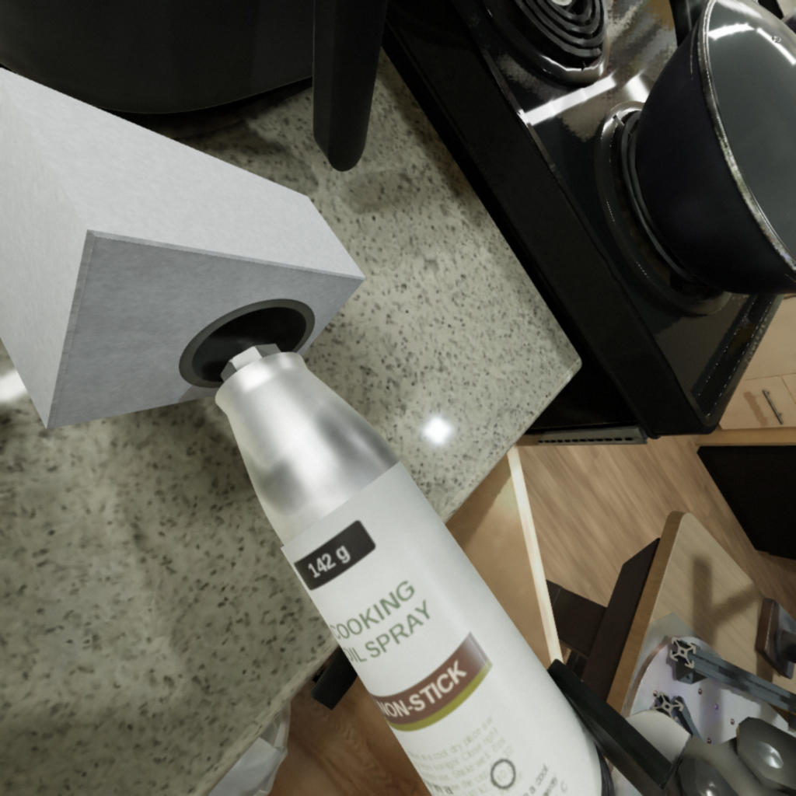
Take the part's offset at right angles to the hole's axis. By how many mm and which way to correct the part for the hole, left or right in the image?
3.9 mm right
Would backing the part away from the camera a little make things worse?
Yes
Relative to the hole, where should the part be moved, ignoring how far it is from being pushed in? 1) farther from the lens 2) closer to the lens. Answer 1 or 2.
2
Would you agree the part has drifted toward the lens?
No
